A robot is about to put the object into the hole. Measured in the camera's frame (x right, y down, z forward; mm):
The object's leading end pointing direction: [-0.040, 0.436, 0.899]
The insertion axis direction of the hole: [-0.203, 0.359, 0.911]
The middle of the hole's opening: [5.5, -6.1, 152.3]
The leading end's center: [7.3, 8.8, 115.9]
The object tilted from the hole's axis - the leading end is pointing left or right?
right

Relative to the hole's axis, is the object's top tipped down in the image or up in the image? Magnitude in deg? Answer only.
up, 4.3°

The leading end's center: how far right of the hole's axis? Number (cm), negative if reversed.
-0.40

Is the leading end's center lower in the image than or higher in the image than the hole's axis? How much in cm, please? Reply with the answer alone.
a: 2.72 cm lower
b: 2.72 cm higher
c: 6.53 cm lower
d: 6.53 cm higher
a
